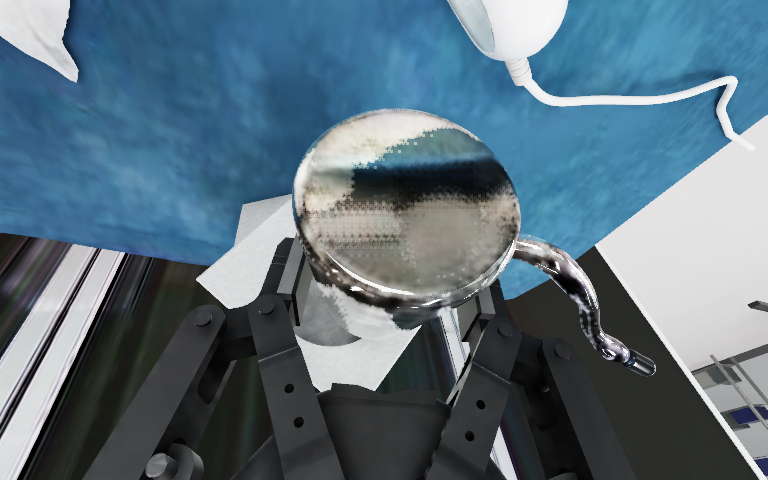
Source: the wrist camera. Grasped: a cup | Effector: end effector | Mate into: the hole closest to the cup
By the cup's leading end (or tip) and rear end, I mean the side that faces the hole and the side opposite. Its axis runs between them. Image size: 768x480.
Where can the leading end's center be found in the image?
[377, 284]
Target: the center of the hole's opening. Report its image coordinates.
[334, 285]
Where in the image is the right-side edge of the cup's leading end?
[430, 293]
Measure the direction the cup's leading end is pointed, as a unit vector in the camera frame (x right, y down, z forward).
[-0.13, 0.44, 0.89]
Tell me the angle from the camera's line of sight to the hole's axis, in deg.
18
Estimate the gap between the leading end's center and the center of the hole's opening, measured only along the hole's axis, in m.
0.0173
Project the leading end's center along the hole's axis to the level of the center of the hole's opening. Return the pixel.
[373, 294]
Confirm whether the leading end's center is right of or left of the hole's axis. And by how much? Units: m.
0.0231 m right
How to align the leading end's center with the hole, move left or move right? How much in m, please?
0.0231 m left
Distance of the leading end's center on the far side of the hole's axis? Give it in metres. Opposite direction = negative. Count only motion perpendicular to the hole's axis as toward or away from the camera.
-0.0013
